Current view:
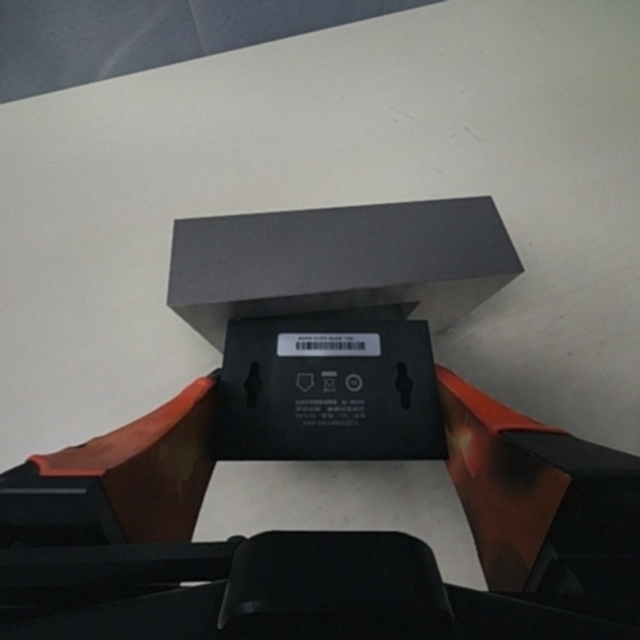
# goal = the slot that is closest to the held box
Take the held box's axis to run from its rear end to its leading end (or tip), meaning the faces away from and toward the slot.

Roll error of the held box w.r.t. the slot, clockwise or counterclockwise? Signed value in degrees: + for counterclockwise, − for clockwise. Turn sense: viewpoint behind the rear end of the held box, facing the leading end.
1

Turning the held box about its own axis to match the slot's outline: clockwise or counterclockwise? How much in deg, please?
1° clockwise

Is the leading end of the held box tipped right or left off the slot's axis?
right

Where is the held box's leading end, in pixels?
(327, 329)

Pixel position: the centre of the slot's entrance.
(325, 320)

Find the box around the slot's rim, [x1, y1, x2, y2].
[226, 300, 421, 338]

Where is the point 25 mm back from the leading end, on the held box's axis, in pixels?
(327, 386)

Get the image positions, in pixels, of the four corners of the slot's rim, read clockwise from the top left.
(226, 320), (421, 300), (404, 321), (240, 338)

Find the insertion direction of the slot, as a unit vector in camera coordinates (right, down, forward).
[-0.12, -0.92, 0.37]

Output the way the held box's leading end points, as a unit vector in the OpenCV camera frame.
[0.00, -0.93, 0.38]

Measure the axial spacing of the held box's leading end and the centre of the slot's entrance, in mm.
5.0

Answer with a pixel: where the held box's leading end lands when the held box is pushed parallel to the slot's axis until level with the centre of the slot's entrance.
(325, 319)

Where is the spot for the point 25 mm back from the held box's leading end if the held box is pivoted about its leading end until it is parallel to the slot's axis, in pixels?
(334, 385)
